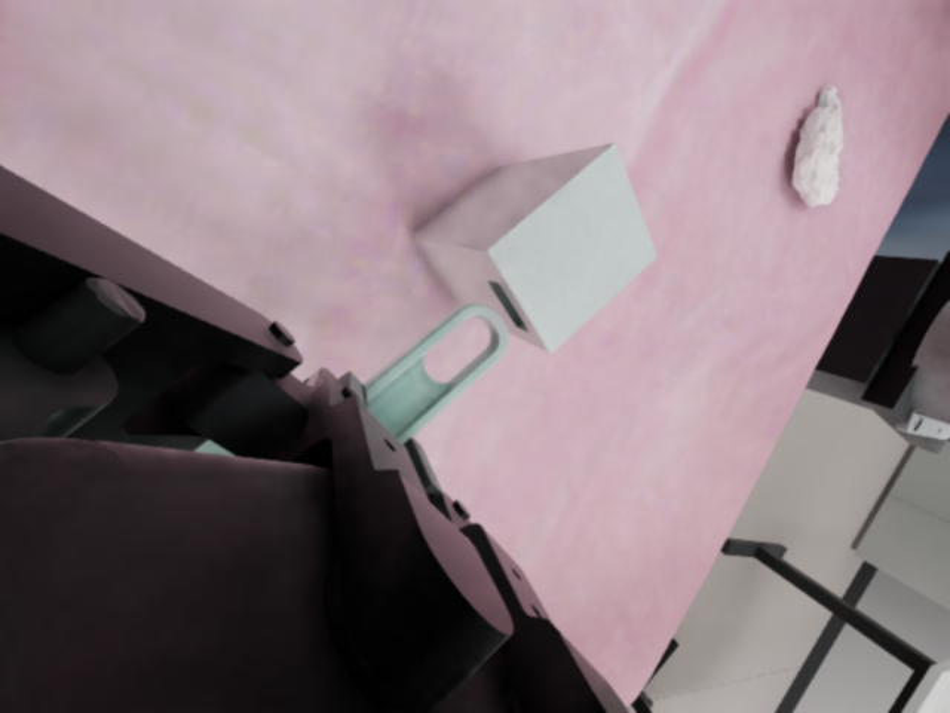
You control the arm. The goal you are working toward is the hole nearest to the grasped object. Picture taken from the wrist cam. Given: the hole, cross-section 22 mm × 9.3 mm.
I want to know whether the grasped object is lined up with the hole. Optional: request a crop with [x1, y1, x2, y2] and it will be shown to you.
[300, 240, 560, 500]
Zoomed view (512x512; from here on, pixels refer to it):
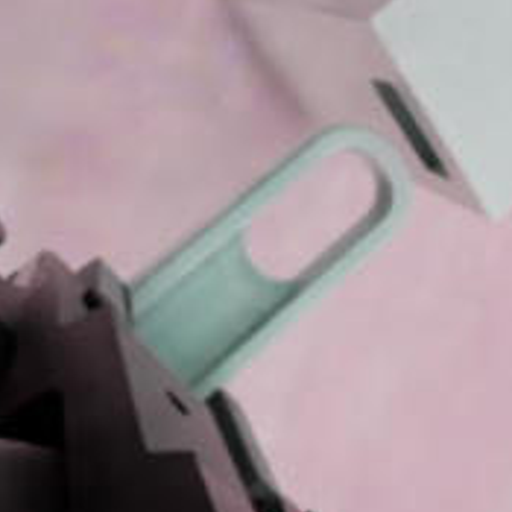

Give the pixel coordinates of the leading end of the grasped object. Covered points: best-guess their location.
(389, 149)

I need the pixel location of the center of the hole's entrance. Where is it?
(410, 129)

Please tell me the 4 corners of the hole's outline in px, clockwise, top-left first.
(366, 76), (392, 83), (454, 182), (426, 169)

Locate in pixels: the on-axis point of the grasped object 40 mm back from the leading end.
(201, 311)

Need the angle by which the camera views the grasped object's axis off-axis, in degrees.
77°

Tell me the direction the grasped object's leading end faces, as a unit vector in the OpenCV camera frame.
[0.75, -0.65, 0.12]

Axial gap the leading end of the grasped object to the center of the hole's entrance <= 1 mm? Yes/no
No

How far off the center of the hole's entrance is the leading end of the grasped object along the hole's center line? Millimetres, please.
7 mm

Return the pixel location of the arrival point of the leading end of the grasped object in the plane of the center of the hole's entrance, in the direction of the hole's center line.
(419, 122)

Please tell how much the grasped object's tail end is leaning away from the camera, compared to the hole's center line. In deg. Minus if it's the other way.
+1

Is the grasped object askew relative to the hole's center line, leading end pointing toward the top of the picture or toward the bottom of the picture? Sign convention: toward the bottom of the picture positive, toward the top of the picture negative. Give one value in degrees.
0

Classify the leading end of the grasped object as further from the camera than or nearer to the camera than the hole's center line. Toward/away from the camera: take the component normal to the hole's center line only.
Nearer

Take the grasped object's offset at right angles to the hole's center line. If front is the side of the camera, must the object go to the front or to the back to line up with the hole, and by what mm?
To the back, 7 mm.

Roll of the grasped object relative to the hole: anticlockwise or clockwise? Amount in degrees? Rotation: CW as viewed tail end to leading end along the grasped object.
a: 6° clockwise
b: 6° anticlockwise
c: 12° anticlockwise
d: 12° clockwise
c
